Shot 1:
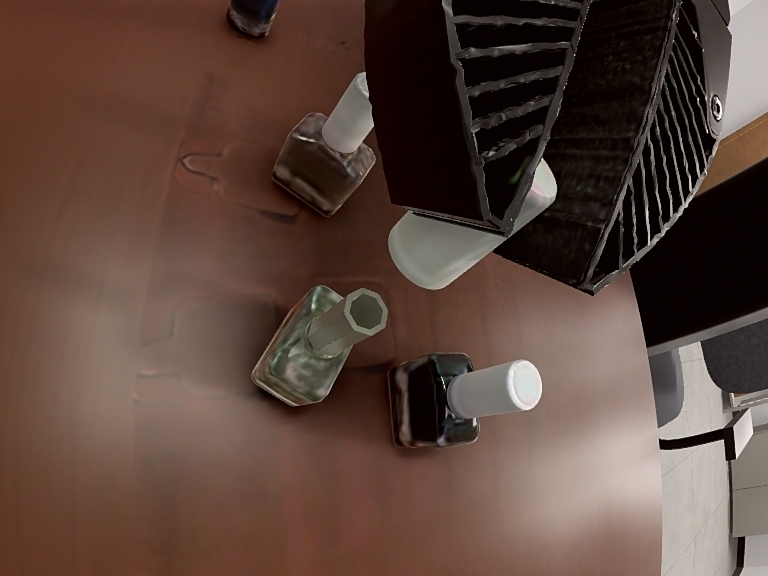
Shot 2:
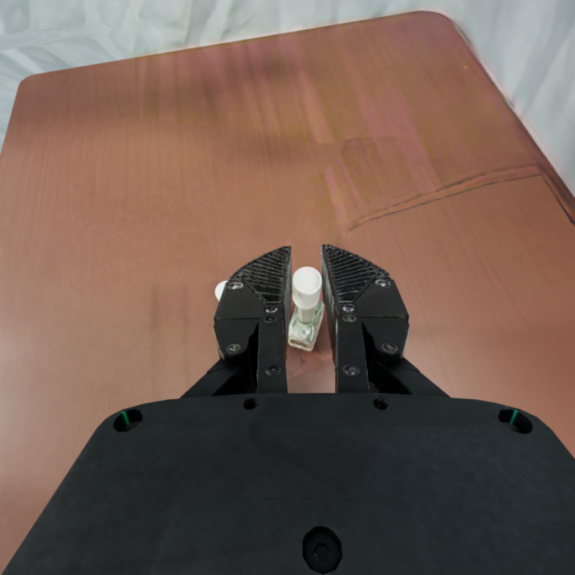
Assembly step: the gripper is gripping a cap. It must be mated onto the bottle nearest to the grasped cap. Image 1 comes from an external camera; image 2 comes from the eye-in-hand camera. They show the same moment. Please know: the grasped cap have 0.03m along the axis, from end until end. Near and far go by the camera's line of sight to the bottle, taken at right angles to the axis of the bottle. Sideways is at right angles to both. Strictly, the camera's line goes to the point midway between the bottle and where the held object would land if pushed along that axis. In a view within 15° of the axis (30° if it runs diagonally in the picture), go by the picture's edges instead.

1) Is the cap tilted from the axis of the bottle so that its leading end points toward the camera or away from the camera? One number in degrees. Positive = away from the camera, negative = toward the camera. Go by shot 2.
7.2
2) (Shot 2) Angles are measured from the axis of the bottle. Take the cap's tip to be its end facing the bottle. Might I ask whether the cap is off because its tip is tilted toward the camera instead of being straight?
No
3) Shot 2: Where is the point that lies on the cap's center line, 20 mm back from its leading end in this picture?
(306, 286)
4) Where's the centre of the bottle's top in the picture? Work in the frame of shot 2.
(305, 301)
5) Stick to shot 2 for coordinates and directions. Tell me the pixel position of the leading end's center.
(305, 296)
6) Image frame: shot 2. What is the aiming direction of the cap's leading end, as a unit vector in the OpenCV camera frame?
[0.04, 0.30, 0.95]
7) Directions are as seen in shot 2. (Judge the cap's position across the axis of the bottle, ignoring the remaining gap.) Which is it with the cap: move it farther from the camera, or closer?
Move it farther from the camera, 5.6 mm.
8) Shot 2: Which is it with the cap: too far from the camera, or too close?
Too close to the camera, 5.6 mm.
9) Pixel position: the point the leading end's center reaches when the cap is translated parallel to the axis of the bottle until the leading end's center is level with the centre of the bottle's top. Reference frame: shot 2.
(305, 309)
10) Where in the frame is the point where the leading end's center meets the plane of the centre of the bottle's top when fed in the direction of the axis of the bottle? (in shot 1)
(370, 291)
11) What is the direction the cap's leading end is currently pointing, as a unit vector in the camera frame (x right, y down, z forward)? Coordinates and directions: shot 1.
[-0.49, 0.44, 0.75]
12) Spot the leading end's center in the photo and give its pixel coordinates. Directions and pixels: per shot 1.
(422, 253)
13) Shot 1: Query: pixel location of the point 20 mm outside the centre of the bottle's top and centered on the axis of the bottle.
(410, 283)
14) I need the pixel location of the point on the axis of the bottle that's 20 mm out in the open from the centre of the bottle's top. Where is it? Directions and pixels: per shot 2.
(306, 289)
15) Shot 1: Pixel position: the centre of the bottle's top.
(366, 311)
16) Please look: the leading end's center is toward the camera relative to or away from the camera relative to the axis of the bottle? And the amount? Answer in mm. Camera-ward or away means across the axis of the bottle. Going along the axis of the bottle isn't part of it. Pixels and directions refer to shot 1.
4.3 mm away
